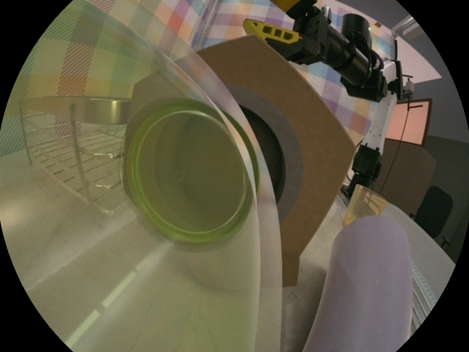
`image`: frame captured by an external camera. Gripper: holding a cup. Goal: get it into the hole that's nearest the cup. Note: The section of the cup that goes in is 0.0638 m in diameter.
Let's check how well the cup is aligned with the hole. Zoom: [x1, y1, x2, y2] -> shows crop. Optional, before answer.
[30, 70, 300, 340]
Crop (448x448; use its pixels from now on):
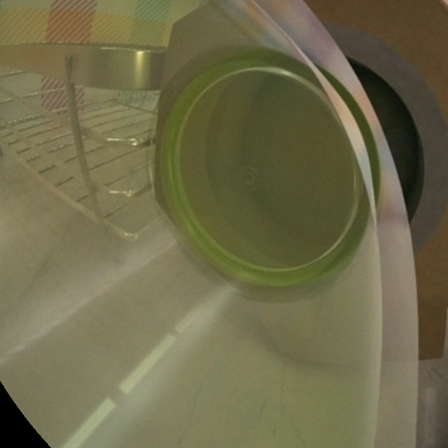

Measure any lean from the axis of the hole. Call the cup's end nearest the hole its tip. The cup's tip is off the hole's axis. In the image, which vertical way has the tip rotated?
Down

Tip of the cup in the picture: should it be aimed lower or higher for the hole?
higher

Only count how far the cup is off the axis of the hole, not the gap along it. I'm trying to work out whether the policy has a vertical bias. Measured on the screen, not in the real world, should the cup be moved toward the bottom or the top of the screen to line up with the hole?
Bottom

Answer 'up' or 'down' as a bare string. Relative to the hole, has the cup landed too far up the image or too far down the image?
up
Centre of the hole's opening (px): [300, 172]
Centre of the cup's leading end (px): [256, 174]
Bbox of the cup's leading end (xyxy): [172, 51, 380, 279]
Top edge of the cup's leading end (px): [254, 51]
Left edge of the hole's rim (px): [206, 166]
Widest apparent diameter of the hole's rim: 230 px
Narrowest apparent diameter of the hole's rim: 211 px
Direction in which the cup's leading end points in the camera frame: [0.21, -0.23, 0.95]
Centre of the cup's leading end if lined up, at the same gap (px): [282, 187]
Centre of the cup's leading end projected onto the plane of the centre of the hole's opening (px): [277, 162]
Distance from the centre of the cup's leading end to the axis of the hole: 7.2 mm
